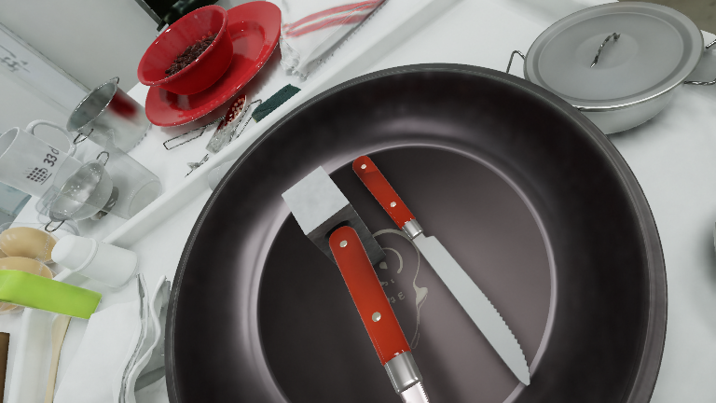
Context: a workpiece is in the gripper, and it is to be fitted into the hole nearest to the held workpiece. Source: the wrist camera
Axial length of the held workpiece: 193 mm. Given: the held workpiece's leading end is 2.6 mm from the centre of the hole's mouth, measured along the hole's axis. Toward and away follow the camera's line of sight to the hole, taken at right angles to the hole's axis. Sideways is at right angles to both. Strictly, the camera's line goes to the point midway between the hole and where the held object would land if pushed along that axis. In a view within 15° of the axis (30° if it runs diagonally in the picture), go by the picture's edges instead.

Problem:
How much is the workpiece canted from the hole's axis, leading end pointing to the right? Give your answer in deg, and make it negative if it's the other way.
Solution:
+7
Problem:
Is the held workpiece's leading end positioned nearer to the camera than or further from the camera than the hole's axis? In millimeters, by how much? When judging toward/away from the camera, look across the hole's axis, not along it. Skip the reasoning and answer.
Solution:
4 mm nearer
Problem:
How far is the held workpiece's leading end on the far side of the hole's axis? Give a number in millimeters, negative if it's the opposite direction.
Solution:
-4
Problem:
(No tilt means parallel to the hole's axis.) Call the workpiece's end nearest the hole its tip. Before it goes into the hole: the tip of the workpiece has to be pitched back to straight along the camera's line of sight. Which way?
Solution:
Toward the lens
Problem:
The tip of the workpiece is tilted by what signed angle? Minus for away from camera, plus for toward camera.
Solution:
-7°
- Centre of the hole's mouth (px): (337, 231)
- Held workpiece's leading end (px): (338, 230)
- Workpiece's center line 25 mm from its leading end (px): (352, 259)
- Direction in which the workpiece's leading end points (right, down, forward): [-0.34, -0.60, 0.72]
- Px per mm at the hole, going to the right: 1.6
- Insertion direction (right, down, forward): [-0.49, -0.61, 0.63]
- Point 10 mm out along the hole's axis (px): (345, 242)
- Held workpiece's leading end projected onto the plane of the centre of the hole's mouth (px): (337, 227)
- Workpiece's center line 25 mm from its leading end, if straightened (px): (358, 259)
